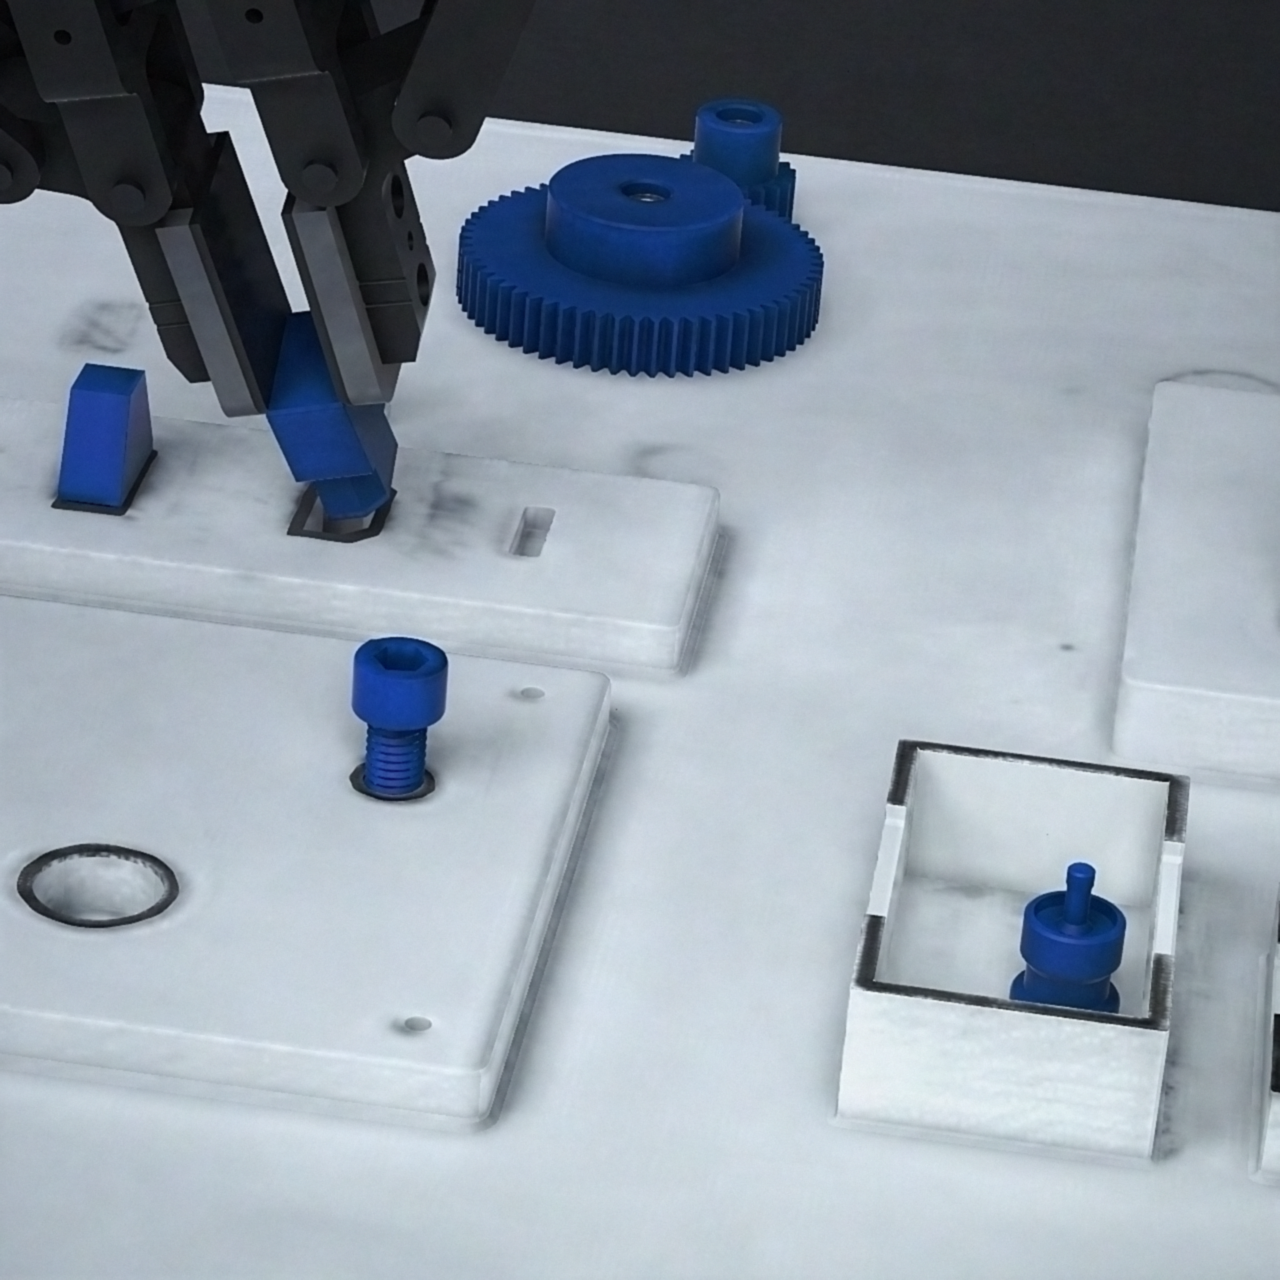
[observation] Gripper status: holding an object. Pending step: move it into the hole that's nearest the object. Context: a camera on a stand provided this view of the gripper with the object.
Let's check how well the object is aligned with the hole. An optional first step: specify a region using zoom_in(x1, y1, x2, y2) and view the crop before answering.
zoom_in(210, 300, 600, 690)
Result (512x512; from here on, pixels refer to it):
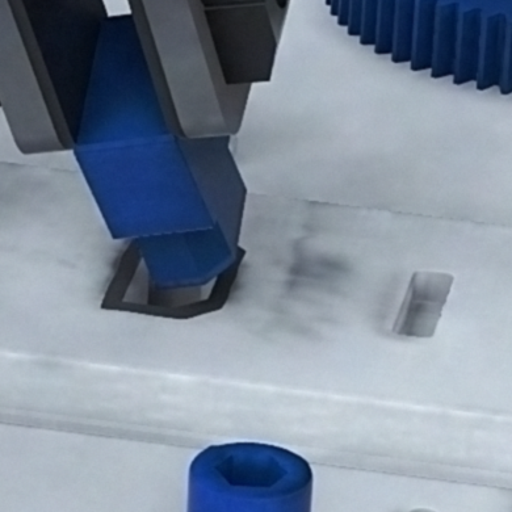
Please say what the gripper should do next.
Swing the object's tail end 19° to the right and 20° further from the camera, pivoting on its bottom. Shift the object 3.0 mm to the left and 3.4 mm further from the camera. Then guide it straight in.
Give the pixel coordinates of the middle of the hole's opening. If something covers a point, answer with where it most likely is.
(176, 272)
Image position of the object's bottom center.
(204, 229)
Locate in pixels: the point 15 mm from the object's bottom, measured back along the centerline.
(164, 140)
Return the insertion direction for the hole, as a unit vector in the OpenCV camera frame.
[-0.07, 0.88, 0.46]
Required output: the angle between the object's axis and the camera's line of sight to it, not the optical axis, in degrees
47
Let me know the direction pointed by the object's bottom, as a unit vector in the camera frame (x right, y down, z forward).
[0.26, 0.65, 0.72]
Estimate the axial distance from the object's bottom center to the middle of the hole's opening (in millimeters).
7.3
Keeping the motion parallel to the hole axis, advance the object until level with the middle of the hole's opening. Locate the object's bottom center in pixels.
(201, 286)
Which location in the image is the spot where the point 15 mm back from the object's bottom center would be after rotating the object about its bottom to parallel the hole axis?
(210, 110)
